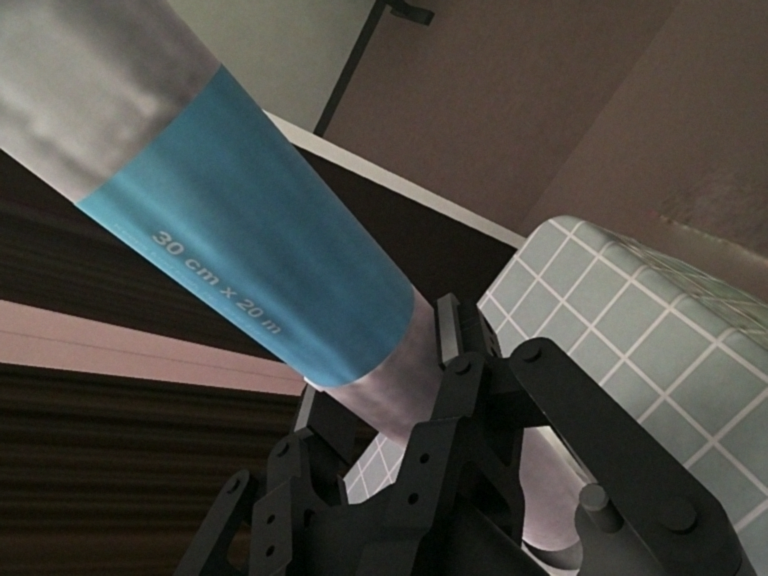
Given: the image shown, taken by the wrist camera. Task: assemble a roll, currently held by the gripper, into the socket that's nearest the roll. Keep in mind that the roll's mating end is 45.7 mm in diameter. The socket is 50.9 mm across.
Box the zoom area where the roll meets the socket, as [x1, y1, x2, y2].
[358, 166, 768, 576]
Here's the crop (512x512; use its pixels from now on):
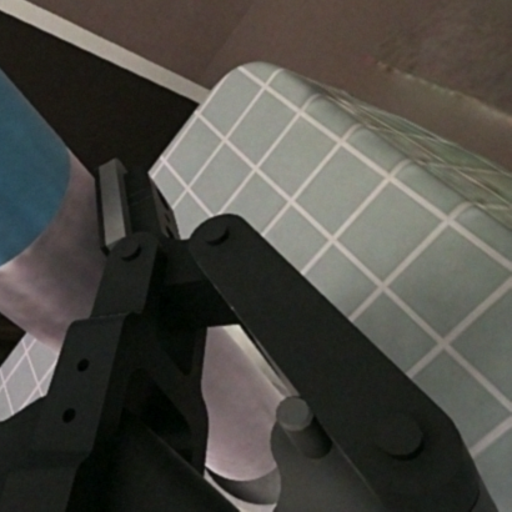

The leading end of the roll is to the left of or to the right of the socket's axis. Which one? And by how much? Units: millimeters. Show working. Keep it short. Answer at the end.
Leading end at [239, 424], socket at [253, 440]
Gap along the axis ≈ 16.3 mm
Pushed straight in, it lands at [241, 432]
Its miss has a component of 10.2 px to the left
Scale that way ≈ 2.26 px/mm
Offset = 10.2 / 2.26 = 4.5 mm
Answer: left, 4.5 mm

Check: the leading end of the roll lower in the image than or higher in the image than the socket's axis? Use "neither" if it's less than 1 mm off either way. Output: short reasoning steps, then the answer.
Leading end at [239, 424], socket at [253, 440]
Gap along the axis ≈ 16.3 mm
Pushed straight in, it lands at [241, 432]
Its miss has a component of 9.1 px toward the top of the picture
Scale that way ≈ 2.41 px/mm
Offset = 9.1 / 2.41 = 3.8 mm
Answer: higher

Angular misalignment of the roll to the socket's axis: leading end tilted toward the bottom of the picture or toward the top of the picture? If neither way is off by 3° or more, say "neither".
down
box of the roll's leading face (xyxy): [190, 373, 292, 481]
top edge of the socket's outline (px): [241, 383]
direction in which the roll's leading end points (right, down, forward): [0.56, 0.60, 0.58]
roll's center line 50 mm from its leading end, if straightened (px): [231, 395]
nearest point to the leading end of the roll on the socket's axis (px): [251, 433]
